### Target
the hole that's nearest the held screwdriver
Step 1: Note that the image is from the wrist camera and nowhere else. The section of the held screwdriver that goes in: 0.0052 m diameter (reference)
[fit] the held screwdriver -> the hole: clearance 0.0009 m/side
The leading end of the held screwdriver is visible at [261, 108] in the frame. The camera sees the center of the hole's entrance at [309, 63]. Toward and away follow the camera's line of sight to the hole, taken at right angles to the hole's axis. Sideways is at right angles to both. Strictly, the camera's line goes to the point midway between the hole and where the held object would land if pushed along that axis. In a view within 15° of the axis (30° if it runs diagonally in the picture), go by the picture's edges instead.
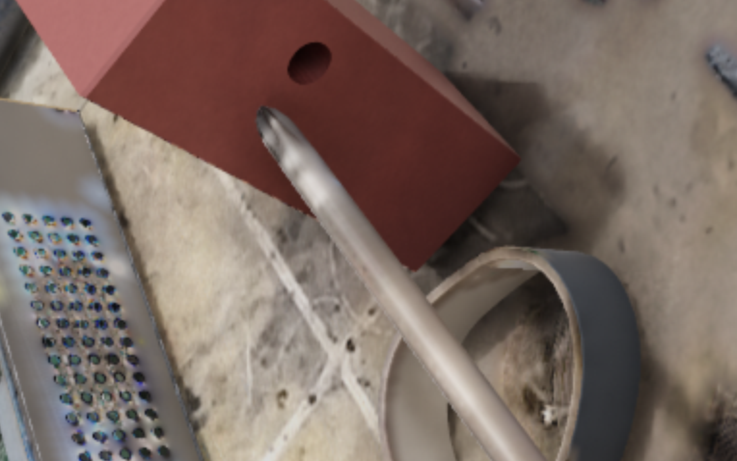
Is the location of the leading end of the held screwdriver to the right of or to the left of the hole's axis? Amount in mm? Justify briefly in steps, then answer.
Leading end at [261, 108], hole at [309, 63]
Gap along the axis ≈ 4.2 mm
Pushed straight in, it lands at [247, 91]
Its miss has a component of 65.3 px to the left
Scale that way ≈ 6.98 px/mm
Offset = 65.3 / 6.98 = 9.4 mm
=> left, 9.4 mm
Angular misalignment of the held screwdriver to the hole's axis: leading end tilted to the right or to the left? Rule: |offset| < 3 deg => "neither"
neither
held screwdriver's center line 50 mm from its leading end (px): [443, 360]
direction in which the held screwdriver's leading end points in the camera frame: [-0.52, -0.72, 0.47]
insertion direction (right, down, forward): [-0.54, -0.69, 0.48]
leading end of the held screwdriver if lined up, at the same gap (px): [323, 80]
